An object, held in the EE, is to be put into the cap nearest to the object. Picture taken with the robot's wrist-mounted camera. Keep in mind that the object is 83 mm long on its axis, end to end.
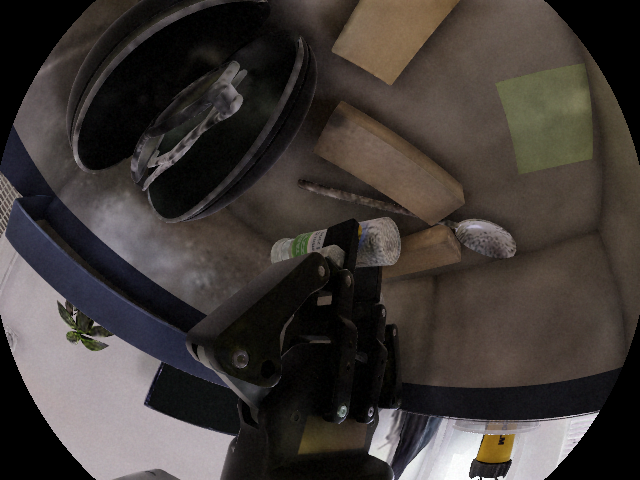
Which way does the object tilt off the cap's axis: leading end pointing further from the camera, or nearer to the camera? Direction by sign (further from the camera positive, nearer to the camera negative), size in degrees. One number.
-2

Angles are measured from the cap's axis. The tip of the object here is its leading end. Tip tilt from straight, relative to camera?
2° toward the camera.

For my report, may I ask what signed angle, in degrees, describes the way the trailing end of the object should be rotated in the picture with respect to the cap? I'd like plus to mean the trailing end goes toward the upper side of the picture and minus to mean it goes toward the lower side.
+10°

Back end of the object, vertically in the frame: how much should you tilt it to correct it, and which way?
10°, up

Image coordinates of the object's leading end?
(299, 252)

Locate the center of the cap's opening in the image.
(294, 254)

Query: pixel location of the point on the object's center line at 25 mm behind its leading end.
(320, 249)

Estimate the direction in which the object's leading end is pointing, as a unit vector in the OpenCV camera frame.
[-0.71, 0.12, 0.69]

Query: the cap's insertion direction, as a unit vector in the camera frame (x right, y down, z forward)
[-0.63, 0.28, 0.72]

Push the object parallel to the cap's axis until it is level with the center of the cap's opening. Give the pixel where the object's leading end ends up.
(294, 254)

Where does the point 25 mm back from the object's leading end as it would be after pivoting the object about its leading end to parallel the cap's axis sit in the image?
(318, 244)
